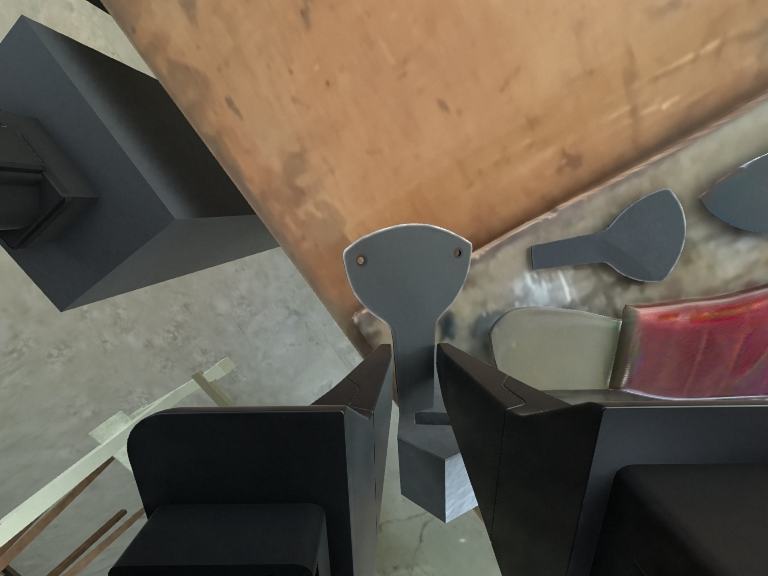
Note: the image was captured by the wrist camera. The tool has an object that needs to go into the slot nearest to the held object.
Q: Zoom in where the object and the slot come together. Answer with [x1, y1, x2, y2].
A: [280, 270, 470, 460]
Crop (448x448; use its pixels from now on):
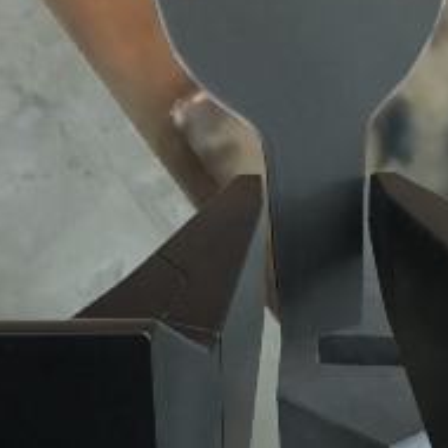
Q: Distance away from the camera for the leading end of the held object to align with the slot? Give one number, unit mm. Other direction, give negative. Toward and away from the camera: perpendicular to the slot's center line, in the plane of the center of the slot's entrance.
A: +3
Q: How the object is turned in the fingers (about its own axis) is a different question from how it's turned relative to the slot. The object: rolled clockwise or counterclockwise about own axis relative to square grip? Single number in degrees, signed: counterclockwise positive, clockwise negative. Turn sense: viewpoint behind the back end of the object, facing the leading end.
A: +16
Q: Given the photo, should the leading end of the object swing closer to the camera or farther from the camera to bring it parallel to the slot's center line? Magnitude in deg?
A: 5 deg farther
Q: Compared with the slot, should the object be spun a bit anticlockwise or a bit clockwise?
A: clockwise
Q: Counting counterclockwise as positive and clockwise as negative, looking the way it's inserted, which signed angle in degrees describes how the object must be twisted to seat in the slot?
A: -23°
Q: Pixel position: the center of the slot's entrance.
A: (379, 350)
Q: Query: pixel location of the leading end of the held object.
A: (322, 334)
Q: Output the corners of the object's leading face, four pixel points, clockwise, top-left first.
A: (281, 341), (359, 322), (362, 326), (283, 346)
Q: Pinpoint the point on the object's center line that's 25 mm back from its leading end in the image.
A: (316, 196)
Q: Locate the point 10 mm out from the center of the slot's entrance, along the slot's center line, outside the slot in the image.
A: (378, 301)
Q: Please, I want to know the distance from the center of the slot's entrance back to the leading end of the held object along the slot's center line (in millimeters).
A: 5
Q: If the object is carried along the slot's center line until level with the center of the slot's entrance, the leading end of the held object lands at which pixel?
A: (323, 360)
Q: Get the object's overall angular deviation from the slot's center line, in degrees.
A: 5
